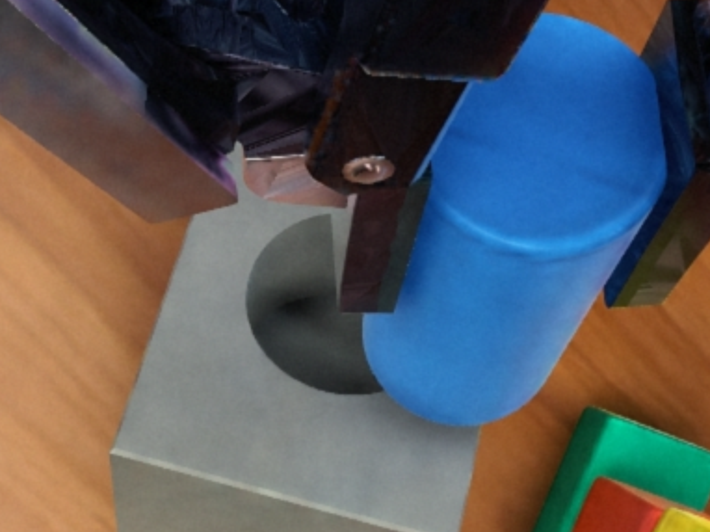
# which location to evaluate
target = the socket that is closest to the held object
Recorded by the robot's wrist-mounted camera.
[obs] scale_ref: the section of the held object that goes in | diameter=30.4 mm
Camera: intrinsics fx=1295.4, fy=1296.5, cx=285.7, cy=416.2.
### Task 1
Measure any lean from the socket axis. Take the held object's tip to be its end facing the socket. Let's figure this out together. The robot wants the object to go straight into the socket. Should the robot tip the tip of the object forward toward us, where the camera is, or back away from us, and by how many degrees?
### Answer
Forward toward us, 8 degrees.
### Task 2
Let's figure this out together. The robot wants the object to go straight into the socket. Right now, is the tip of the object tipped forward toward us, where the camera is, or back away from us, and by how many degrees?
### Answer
Back away from us, 8 degrees.
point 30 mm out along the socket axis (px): [376, 189]
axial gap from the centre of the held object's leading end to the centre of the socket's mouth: 3.6 mm
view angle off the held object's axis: 23 degrees
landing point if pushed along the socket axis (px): [454, 344]
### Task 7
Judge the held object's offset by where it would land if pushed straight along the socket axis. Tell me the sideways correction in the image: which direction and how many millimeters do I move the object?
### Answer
Left, 17.8 mm
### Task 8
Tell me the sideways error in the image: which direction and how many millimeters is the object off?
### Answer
Right, 17.8 mm
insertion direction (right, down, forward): [-0.08, 0.42, 0.90]
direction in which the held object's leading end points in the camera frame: [-0.02, 0.30, 0.95]
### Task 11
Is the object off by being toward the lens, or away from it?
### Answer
Toward the lens, 1.6 mm.
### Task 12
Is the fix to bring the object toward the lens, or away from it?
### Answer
Away from the lens, 1.6 mm.
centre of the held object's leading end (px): [459, 333]
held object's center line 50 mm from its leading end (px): [523, 176]
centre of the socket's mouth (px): [348, 300]
